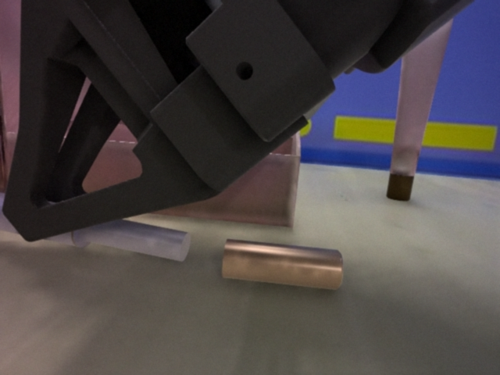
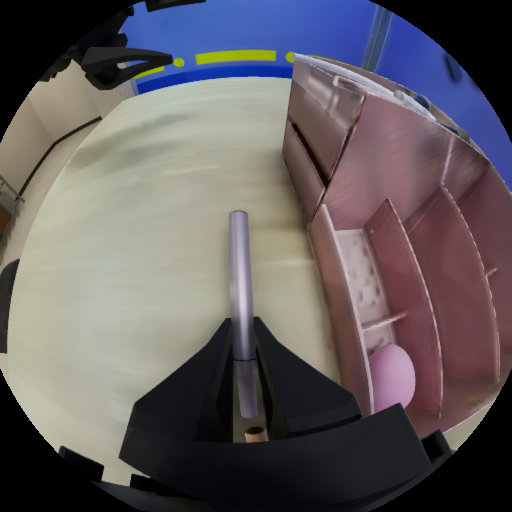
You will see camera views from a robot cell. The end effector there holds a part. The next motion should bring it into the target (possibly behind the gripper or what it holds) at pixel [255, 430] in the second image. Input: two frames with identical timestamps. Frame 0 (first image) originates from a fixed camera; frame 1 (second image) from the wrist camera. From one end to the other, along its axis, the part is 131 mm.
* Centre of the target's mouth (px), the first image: (225, 257)
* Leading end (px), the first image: (185, 246)
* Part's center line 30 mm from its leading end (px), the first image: (104, 230)
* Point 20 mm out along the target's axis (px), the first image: (169, 251)
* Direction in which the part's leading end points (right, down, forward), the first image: [0.98, 0.17, -0.12]
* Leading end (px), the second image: (249, 414)
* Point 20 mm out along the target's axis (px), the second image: (250, 403)
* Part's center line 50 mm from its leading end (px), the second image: (243, 337)
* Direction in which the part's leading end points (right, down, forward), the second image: [0.07, 0.94, -0.34]
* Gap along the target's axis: 14 mm
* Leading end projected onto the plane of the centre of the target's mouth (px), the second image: (252, 432)
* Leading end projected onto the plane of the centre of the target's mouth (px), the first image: (225, 250)
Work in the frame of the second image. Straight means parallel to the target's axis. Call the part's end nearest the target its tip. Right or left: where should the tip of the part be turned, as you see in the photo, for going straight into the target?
right
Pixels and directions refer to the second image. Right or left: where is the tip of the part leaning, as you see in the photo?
left
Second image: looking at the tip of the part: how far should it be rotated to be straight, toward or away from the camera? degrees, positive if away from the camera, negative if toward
-4°
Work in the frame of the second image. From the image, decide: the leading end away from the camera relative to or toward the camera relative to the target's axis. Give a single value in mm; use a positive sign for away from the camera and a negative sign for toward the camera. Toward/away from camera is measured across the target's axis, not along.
-3
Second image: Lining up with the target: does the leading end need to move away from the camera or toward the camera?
Away
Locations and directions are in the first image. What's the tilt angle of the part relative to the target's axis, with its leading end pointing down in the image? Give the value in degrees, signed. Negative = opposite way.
5
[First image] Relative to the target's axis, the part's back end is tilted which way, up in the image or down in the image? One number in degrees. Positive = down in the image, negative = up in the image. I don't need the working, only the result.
-5
